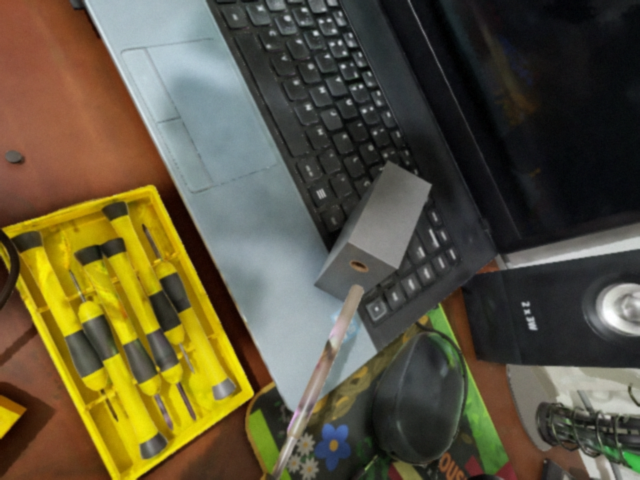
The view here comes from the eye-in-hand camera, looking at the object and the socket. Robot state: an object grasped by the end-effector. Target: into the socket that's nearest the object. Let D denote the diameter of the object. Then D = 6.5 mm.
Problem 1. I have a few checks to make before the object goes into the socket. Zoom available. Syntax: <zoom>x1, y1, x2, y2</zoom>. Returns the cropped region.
<zoom>320, 240, 420, 340</zoom>
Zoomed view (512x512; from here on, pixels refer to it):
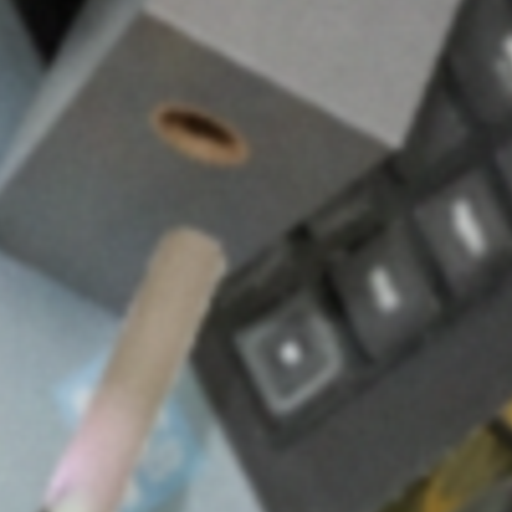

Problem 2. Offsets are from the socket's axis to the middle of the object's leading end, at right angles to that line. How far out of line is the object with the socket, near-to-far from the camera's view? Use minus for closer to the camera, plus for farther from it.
-1.8 mm

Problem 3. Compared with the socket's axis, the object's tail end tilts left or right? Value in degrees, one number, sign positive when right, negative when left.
0
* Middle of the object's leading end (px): (197, 242)
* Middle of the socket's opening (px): (199, 135)
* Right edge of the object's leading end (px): (228, 256)
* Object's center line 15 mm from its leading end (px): (138, 376)
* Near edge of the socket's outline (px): (206, 117)
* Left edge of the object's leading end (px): (166, 227)
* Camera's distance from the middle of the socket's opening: 19.6 cm
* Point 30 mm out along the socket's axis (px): (79, 396)
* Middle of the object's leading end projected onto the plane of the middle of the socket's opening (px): (240, 145)
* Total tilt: 1 degree
